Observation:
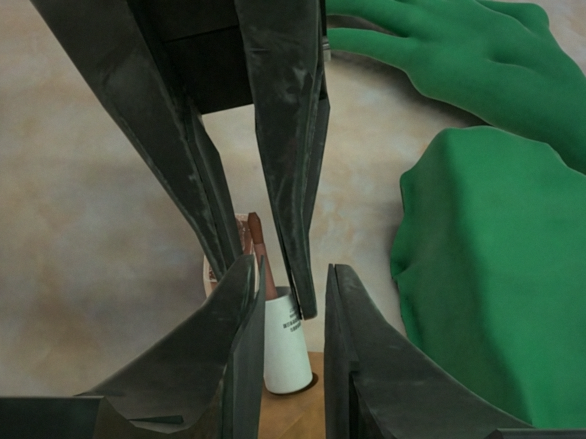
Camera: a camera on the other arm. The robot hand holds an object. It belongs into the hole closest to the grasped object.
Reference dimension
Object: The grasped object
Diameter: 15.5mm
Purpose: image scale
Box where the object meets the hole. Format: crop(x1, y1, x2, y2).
crop(160, 189, 410, 439)
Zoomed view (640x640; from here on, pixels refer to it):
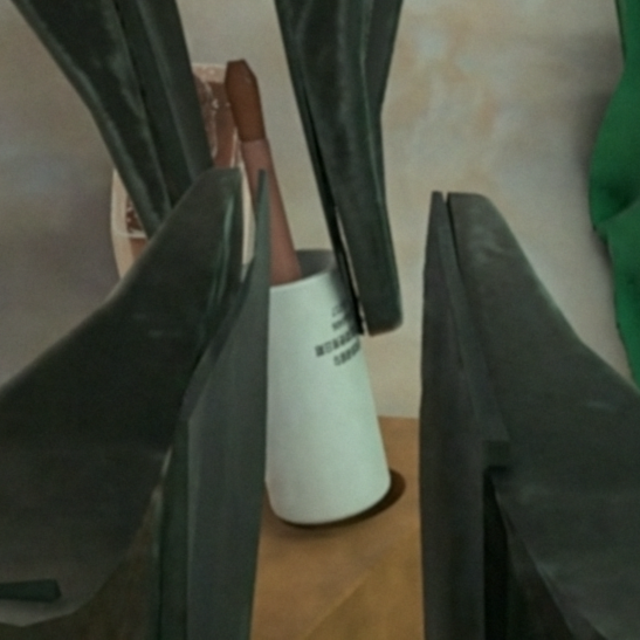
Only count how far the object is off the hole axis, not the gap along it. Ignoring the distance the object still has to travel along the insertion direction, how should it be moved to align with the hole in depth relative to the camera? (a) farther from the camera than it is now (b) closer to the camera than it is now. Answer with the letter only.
a
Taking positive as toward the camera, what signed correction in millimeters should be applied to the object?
-4.4 mm
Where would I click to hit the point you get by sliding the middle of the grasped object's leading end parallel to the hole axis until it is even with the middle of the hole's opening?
[335, 513]
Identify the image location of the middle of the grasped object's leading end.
[331, 497]
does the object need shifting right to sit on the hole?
yes
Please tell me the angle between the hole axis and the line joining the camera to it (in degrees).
65.2°
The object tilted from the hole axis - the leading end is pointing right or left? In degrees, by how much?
Left, 0.7°
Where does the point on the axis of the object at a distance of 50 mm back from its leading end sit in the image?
[249, 124]
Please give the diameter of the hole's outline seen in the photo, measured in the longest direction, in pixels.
134 px
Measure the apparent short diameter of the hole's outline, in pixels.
58 px
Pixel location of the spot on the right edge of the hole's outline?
[405, 480]
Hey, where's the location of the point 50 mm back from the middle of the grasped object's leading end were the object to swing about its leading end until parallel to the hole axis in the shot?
[245, 126]
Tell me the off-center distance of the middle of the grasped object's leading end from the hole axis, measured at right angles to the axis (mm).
4.6 mm
